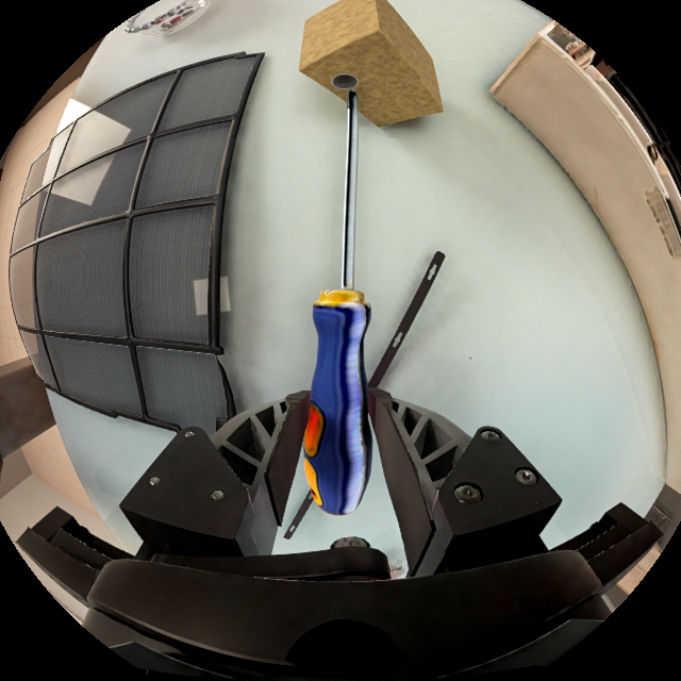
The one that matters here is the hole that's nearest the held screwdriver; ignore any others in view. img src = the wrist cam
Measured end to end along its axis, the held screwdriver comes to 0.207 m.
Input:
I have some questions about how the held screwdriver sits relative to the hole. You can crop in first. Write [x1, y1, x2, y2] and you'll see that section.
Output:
[320, 40, 430, 150]
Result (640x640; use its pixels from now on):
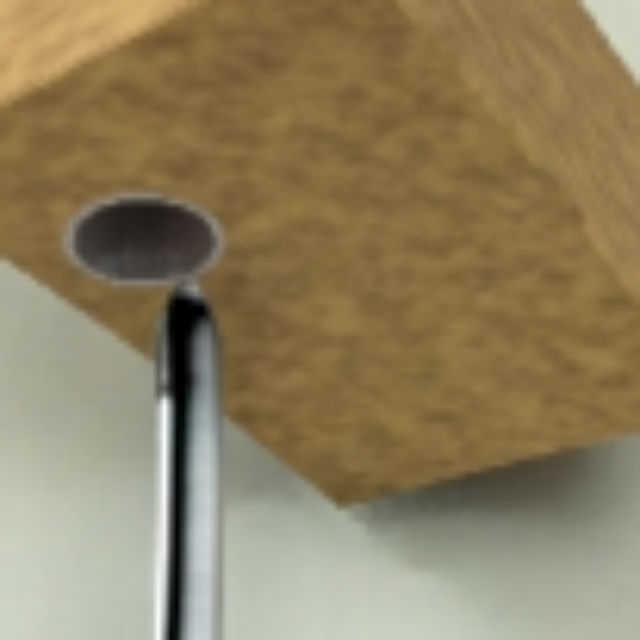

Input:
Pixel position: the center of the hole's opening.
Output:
(144, 241)

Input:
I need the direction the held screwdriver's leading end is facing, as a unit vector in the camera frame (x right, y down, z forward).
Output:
[0.03, -0.98, -0.19]

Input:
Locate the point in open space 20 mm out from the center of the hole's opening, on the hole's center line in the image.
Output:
(145, 421)

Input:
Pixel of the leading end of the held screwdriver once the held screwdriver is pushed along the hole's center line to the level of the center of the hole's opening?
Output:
(188, 284)

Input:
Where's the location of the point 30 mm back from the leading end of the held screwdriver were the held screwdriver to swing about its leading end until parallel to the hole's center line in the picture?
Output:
(192, 567)

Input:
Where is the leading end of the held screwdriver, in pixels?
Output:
(188, 285)

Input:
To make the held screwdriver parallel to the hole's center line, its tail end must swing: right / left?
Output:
Right

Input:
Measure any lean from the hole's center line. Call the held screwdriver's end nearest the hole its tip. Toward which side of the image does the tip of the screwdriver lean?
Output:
Right

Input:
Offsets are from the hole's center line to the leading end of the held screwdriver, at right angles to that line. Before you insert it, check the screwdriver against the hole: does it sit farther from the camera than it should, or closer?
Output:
Farther

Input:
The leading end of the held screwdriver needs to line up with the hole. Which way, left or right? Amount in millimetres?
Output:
Left, 3 mm

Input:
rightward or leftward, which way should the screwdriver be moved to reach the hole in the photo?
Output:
leftward
